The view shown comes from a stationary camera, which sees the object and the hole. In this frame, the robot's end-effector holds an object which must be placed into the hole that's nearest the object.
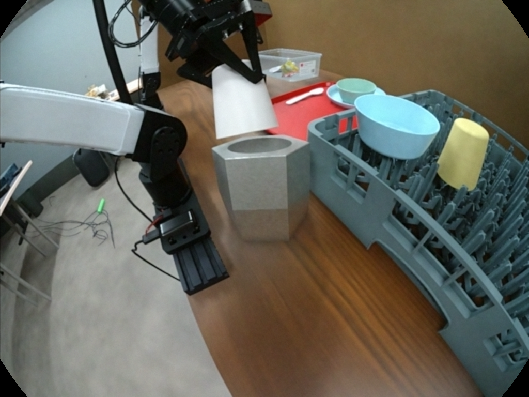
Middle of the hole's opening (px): [259, 144]
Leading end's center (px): [247, 132]
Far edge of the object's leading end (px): [248, 132]
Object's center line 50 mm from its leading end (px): [240, 93]
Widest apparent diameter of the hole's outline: 65 px
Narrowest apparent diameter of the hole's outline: 15 px
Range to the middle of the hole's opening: 26.5 cm
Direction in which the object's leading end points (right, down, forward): [0.18, 0.93, 0.32]
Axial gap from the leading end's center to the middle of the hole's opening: 16.0 mm
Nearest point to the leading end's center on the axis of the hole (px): [258, 131]
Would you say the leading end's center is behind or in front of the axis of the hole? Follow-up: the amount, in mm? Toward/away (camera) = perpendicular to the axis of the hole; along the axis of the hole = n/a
Hard to tell from this view: probably between 15.0 mm in front and 7.0 mm behind. A closer look or another angle would help.
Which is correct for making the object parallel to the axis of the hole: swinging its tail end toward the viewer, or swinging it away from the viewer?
Toward
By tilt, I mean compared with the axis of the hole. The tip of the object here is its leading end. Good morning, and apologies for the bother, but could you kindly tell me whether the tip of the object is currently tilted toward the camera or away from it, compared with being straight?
Toward
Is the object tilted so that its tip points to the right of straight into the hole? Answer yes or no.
yes
